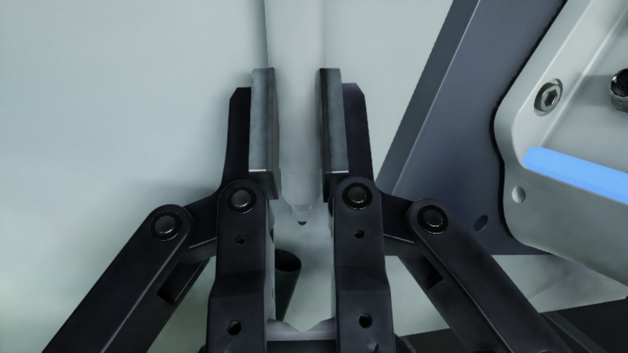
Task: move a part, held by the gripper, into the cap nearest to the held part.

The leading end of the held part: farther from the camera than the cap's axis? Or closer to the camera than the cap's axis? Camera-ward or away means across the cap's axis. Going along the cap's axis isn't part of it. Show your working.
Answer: Leading end at (302,224), cap at (283,260)
Gap along the axis ≈ 17.9 mm
Pushed straight in, it lands at (290,259)
Its miss has a component of 3.4 px farther from the camera
Scale that way ≈ 1.28 px/mm
Offset = 3.4 / 1.28 = 2.7 mm
So: farther

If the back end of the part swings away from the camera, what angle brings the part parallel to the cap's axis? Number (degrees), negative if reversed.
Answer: 16

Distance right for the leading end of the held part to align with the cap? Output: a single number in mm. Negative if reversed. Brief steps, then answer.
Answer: Leading end at (302,224), cap at (283,260)
Gap along the axis ≈ 17.9 mm
Pushed straight in, it lands at (290,259)
Its miss has a component of 5.6 px right
Scale that way ≈ 2.34 px/mm
Offset = 5.6 / 2.34 = 2.4 mm
So: -2.4

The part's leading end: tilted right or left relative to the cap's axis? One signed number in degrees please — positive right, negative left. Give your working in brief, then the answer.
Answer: Leading end at (302,224)
50 mm back along its center line: (299,113)
If it were straight, that would be at (342,110)
The difference has a component of 37.9 px left
At about 2.79 px/mm, that's 37.9 / 2.79 = 13.6 mm
Its back end leans asin(13.6 / 50) = 16° that way, so its leading end points right
So: 16
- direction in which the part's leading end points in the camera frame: [0.00, 0.83, 0.56]
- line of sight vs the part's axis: 49°
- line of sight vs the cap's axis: 57°
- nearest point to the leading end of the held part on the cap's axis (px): (296,224)
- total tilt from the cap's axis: 22°
